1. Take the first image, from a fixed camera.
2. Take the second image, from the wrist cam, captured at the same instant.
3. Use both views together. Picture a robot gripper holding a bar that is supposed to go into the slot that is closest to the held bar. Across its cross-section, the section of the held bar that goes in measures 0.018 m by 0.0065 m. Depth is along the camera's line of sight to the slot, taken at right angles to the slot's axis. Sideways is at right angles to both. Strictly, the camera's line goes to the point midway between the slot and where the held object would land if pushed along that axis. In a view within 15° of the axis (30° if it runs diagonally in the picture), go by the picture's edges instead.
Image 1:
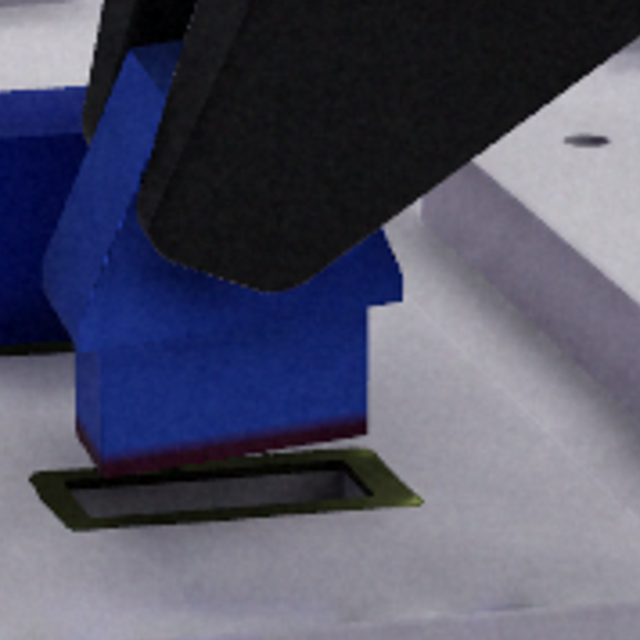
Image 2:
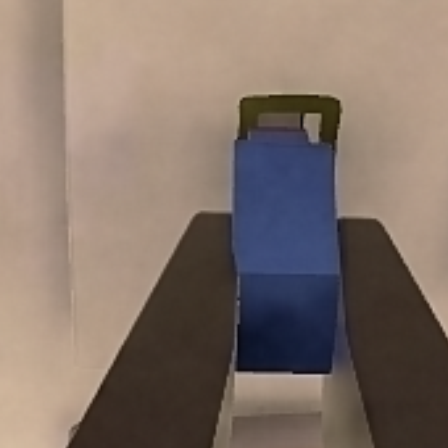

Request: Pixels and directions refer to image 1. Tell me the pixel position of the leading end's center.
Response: (221, 434)
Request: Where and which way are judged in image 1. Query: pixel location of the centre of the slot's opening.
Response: (218, 488)
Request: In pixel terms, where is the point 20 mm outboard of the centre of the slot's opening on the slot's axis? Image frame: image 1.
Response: (225, 194)
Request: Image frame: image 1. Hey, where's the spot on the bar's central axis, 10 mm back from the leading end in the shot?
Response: (220, 296)
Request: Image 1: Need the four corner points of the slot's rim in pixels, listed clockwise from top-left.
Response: (60, 480), (344, 459), (378, 496), (88, 518)
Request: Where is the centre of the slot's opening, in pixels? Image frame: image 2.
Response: (284, 191)
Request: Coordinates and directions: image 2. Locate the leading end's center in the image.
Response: (276, 204)
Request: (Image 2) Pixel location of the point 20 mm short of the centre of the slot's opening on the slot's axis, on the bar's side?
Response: (322, 281)
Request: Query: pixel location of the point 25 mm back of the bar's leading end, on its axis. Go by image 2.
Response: (284, 316)
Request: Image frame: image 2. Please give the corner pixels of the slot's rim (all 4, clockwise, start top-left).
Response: (257, 111), (323, 112), (308, 263), (247, 264)
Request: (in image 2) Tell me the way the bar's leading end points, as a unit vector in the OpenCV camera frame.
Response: [0.05, -0.42, 0.90]
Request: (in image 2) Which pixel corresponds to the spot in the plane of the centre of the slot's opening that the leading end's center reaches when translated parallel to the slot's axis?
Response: (269, 187)
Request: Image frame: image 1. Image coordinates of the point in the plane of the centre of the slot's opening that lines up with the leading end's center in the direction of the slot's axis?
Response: (219, 497)
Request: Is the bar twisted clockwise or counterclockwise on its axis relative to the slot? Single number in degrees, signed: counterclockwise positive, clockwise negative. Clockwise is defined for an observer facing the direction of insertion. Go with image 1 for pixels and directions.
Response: +3
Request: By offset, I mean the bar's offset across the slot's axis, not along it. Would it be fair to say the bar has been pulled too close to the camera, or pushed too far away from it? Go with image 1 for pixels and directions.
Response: pulled
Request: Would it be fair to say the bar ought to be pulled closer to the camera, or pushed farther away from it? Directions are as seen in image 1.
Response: pushed
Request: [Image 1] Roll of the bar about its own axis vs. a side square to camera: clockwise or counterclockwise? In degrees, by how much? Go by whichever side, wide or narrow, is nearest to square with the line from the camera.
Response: Counterclockwise, 18°
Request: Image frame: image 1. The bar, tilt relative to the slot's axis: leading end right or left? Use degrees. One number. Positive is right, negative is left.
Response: +1
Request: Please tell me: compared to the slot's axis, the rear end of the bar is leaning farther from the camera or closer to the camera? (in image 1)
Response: Closer
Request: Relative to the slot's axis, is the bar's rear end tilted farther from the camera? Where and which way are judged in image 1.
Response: No
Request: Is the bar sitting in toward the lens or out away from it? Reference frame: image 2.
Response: in
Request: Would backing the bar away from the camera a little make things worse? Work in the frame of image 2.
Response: No
